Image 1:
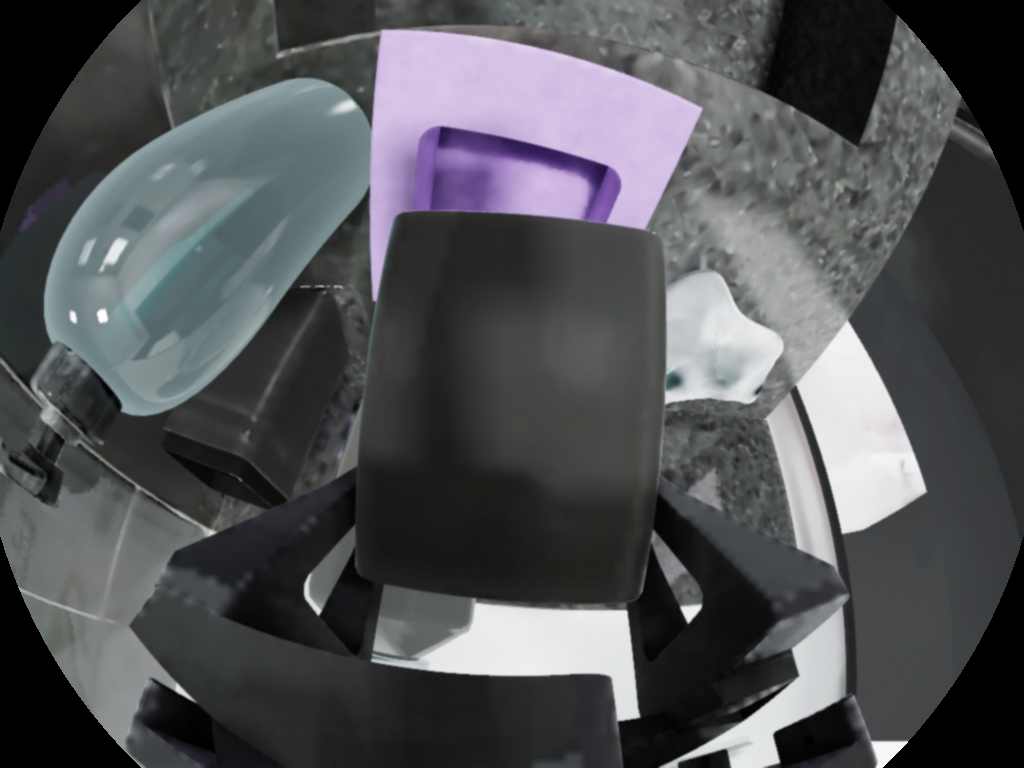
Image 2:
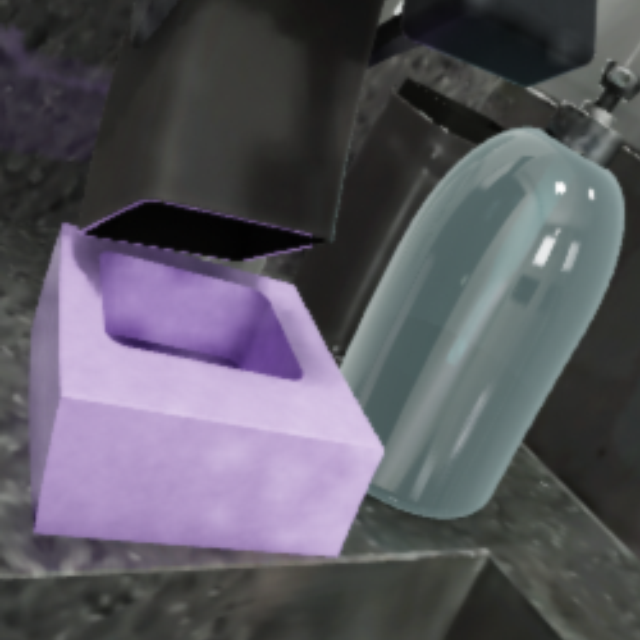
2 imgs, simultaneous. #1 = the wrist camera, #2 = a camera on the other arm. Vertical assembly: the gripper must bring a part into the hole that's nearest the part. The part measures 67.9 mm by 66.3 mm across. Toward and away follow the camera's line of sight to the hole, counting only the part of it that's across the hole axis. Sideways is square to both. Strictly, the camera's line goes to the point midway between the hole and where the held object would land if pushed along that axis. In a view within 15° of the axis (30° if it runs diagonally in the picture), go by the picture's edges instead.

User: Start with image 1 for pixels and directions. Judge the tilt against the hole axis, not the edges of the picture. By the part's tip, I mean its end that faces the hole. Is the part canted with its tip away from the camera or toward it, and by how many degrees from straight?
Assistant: Tip toward the camera, 31.8°

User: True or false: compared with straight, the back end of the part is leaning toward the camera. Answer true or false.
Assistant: false

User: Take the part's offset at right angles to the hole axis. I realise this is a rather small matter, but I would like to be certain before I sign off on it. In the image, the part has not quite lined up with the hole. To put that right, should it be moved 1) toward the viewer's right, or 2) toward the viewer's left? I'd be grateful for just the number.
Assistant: 2

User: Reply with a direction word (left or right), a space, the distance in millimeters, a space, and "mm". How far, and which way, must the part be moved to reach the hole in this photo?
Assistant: left 9.3 mm

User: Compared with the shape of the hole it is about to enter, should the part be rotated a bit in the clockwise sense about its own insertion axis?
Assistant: Yes
